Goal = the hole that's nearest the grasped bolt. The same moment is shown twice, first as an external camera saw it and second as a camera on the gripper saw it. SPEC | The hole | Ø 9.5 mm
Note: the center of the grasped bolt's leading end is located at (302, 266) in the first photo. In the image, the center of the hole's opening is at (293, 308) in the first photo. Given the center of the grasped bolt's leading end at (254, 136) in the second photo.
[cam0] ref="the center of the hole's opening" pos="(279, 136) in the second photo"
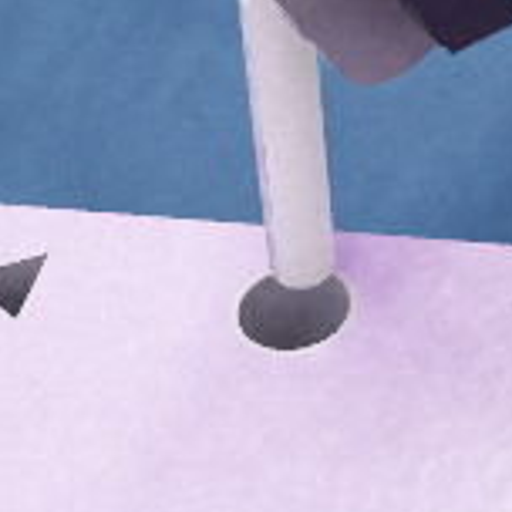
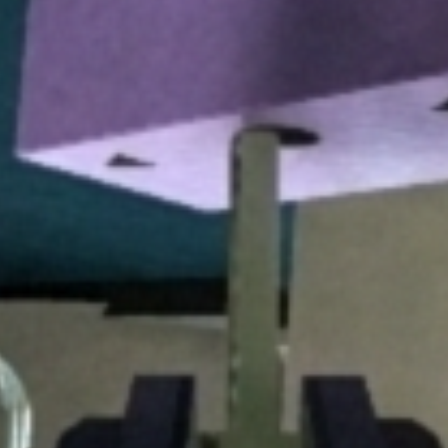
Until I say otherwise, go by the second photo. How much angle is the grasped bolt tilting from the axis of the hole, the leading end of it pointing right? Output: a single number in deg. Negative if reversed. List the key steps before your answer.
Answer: Leading end at (254, 136)
30 mm back along its center line: (252, 396)
If it were straight, that would be at (236, 397)
The difference has a component of 15.1 px right
At about 9.09 px/mm, that's 15.1 / 9.09 = 1.7 mm
Its tail end leans asin(1.7 / 30) = 3° that way, so its leading end points left
Answer: -3
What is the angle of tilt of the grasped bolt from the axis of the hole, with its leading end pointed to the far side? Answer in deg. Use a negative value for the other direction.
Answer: 2
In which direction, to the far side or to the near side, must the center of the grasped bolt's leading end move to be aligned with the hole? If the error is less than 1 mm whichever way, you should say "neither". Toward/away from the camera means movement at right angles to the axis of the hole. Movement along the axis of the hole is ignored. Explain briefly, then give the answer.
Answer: The second photo: leading end at (254, 136), hole at (279, 136)
The first photo: leading end at (302, 266), hole at (293, 308)
Let g be the gap along the axis, d the offset away from the second photo's camera, and s the offset to the right in the second photo
s ≈ -2.8 mm
In the second photo it looks 0.1 mm out along the axis: 0.97 g + 0.26 d = 0.1
In the first photo it looks 1.4 mm across the axis (right is positive): -0.91 d + 0.41 s = 1.4
Solving: g = 0.9 mm, d = -2.8 mm
Answer: far side
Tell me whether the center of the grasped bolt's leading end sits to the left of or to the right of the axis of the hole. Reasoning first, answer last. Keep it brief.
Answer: Leading end at (254, 136), hole at (279, 136)
Gap along the axis ≈ 0.9 mm
Pushed straight in, it lands at (255, 128)
Its miss has a component of 24.7 px left
Scale that way ≈ 8.72 px/mm
Offset = 24.7 / 8.72 = 2.8 mm
Answer: left
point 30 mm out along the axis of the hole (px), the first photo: (240, 26)
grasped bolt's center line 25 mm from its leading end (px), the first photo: (279, 40)
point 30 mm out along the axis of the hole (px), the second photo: (262, 392)
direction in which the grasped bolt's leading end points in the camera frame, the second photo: [0.01, -0.98, 0.19]
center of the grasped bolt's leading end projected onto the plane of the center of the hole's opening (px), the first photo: (303, 274)
